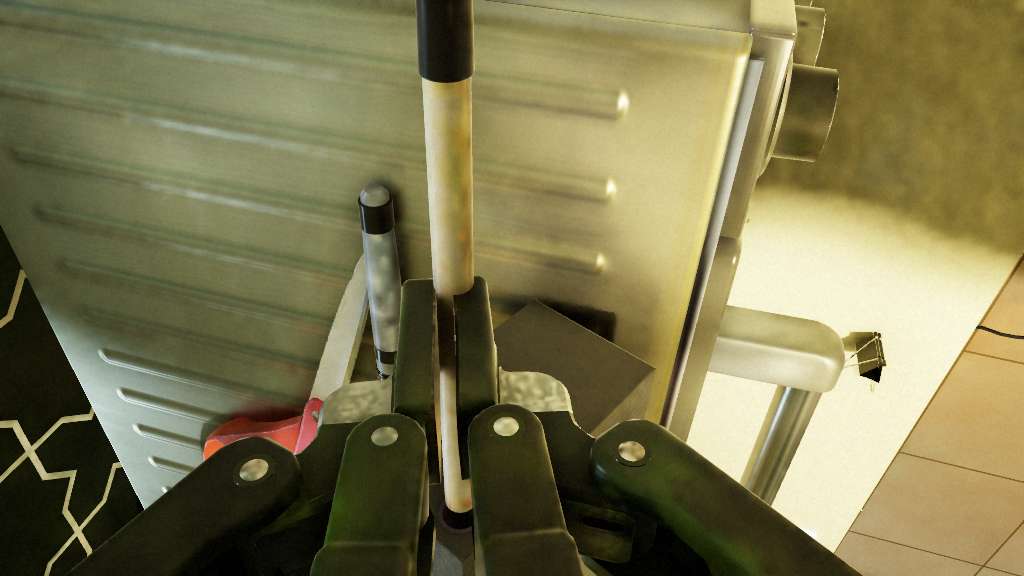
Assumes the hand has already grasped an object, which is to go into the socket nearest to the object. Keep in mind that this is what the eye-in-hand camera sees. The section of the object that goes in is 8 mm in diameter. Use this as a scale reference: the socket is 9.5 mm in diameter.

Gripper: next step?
It's lined up and straight, so push it straight in.
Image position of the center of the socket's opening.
[460, 513]
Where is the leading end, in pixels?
[460, 500]
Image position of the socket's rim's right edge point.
[478, 512]
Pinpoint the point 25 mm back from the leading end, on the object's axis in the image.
[458, 435]
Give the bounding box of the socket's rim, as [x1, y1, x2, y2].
[442, 498, 478, 529]
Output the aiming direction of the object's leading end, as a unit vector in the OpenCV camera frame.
[-0.02, 0.79, 0.61]
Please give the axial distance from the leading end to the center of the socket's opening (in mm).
6
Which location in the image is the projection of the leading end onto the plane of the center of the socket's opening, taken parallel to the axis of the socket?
[460, 514]
